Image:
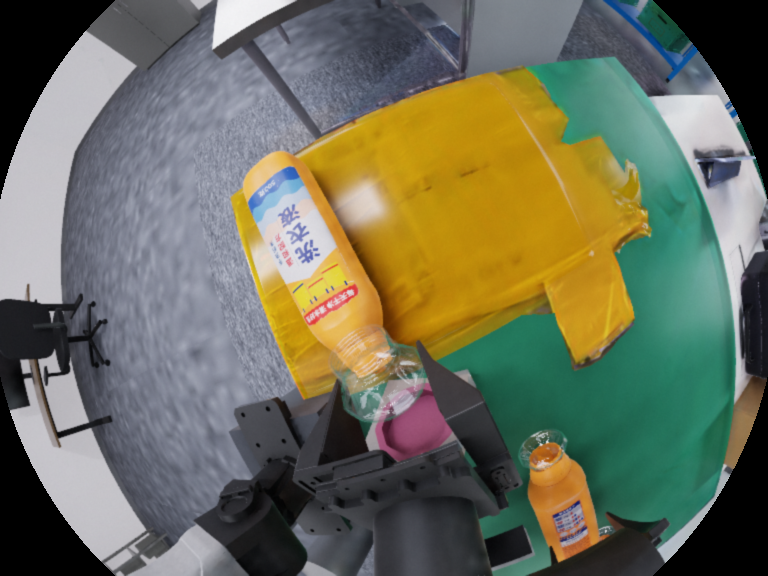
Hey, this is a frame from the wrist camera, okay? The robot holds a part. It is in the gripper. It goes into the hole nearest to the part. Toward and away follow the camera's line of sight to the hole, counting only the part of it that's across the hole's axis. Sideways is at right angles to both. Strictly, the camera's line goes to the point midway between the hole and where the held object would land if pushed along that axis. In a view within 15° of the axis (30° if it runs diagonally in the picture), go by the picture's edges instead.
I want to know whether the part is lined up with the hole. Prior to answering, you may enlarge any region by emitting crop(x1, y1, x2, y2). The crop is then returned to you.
crop(290, 270, 510, 490)
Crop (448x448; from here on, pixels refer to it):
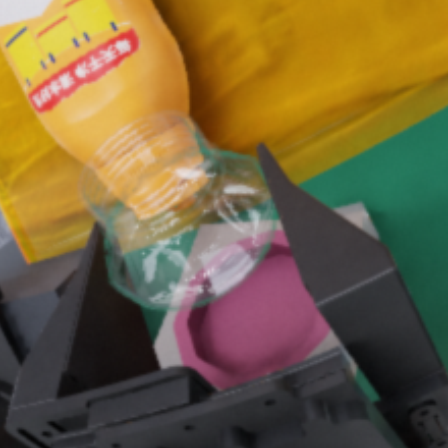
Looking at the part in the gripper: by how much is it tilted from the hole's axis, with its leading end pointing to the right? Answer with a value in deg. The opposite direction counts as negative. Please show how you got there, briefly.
Leading end at [198, 238]
30 mm back along its center line: [154, 183]
If it were straight, that would be at [150, 187]
The difference has a component of 5.6 px to the right
At about 3.11 px/mm, that's 5.6 / 3.11 = 1.8 mm
Its rear end leans asin(1.8 / 30) = 3° that way, so its leading end points to the left
Final answer: -3
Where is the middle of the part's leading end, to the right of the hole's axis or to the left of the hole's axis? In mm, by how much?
right, 3.9 mm
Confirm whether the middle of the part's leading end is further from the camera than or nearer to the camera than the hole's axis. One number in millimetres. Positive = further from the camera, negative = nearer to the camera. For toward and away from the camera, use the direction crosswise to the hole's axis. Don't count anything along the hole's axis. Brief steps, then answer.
Leading end at [198, 238], hole at [252, 305]
Gap along the axis ≈ 65.1 mm
Pushed straight in, it lands at [276, 316]
Its miss has a component of 25.2 px nearer to the camera
Scale that way ≈ 1.76 px/mm
Offset = 25.2 / 1.76 = 14.3 mm
Final answer: -14.3
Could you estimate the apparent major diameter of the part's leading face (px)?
173 px
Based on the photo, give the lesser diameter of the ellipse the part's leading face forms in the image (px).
116 px
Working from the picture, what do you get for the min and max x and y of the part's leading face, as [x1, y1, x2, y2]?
[124, 173, 279, 312]
